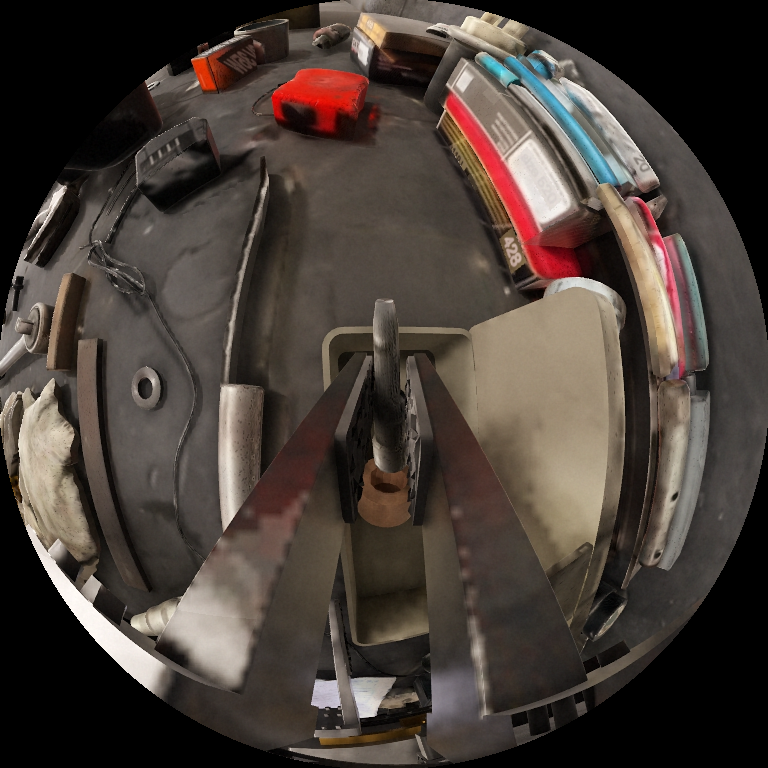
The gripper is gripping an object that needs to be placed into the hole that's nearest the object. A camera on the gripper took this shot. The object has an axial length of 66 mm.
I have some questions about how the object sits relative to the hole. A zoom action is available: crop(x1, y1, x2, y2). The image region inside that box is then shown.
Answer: crop(270, 300, 480, 510)
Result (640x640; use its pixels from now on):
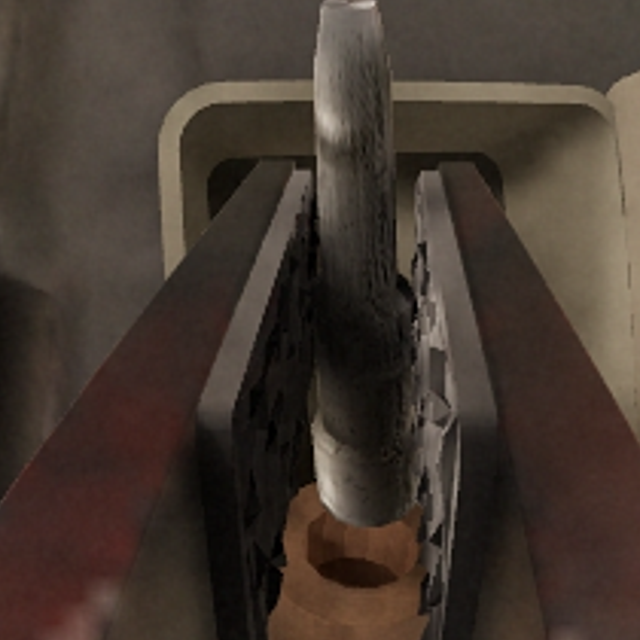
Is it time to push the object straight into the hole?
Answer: Not yet. Swing the object's tail end 5° to the right and 7° away from the viewer, pivoting on its leading end. Shift the object 3 mm away from the viewer. Then guide it straight in.
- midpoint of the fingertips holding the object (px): x=365, y=262
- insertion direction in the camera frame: [-0.06, 0.86, 0.51]
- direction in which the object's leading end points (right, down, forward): [0.04, 0.80, 0.60]
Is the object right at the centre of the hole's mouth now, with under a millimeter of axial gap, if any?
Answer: no
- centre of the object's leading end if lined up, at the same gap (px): x=369, y=473
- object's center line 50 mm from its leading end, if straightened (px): x=406, y=142
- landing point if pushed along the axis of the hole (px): x=359, y=562
